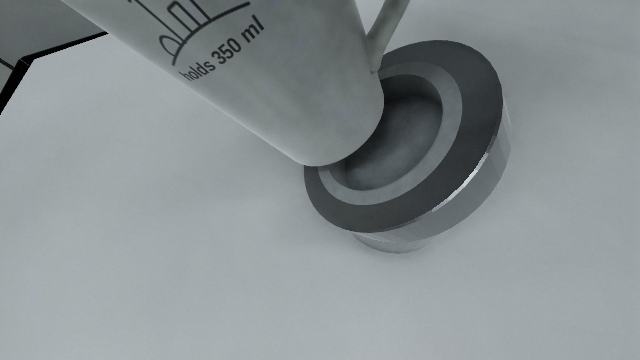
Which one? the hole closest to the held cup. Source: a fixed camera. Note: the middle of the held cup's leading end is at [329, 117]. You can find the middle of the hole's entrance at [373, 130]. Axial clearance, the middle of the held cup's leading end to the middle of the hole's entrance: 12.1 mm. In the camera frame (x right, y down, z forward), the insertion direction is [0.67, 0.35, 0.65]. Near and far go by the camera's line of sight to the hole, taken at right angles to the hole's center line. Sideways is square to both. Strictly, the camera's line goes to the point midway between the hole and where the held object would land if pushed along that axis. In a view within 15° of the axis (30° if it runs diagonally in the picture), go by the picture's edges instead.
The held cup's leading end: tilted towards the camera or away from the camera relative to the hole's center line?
away
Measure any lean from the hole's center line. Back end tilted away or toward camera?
toward
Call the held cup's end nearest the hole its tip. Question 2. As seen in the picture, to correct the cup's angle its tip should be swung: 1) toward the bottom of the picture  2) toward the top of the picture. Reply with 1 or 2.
2
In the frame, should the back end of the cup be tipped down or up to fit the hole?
down
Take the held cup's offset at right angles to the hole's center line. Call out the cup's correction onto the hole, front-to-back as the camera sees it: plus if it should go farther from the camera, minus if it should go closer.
-25.2 mm
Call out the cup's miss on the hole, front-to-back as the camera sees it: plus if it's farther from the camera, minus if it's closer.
+25.2 mm
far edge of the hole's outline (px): [344, 107]
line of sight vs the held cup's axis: 49°
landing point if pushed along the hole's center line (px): [341, 127]
